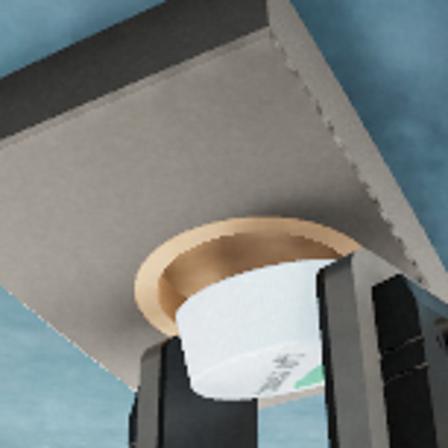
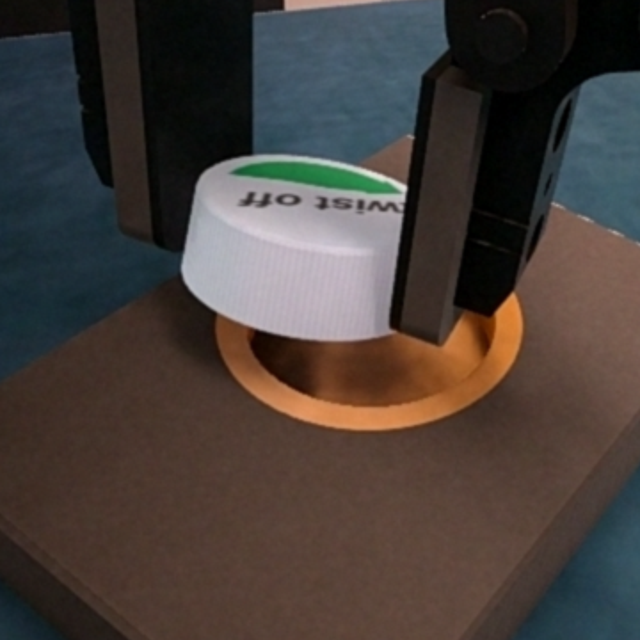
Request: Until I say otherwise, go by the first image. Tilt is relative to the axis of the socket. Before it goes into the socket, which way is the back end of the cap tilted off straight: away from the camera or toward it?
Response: The back end is tilted 15° away from the camera.

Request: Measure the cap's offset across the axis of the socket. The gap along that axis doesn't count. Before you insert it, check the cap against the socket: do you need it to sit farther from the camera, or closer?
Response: Farther

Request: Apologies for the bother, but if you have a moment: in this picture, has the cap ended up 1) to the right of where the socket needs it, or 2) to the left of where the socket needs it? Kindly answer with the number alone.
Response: 1

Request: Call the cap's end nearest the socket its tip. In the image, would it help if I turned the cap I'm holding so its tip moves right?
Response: Yes
